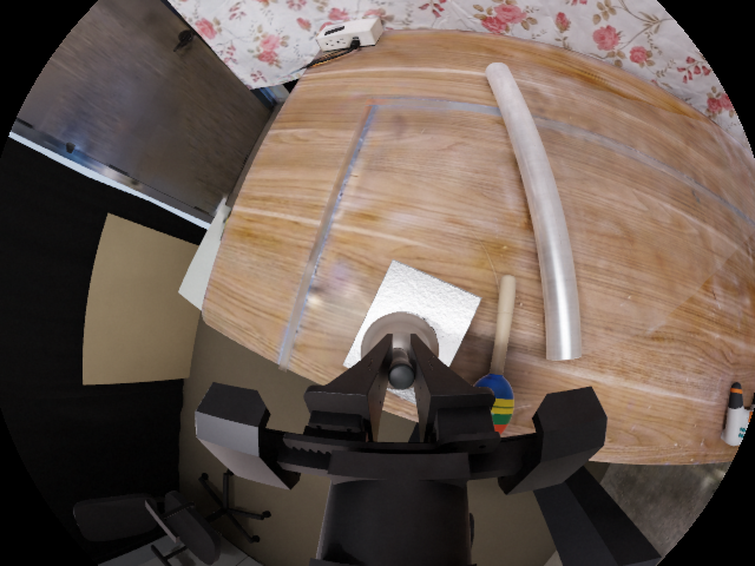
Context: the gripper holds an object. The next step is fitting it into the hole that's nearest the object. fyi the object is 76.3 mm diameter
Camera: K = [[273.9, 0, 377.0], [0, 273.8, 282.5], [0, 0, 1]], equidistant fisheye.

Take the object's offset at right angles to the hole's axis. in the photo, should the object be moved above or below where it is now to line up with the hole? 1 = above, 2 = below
1
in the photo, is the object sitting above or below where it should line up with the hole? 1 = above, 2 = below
2
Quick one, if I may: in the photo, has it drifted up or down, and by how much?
Down, 2.9 mm
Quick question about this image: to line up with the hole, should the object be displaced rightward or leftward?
It should be displaced leftward.
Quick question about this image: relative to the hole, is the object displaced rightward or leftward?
It's displaced rightward.
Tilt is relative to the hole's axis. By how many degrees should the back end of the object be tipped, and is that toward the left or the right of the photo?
12°, toward the left.
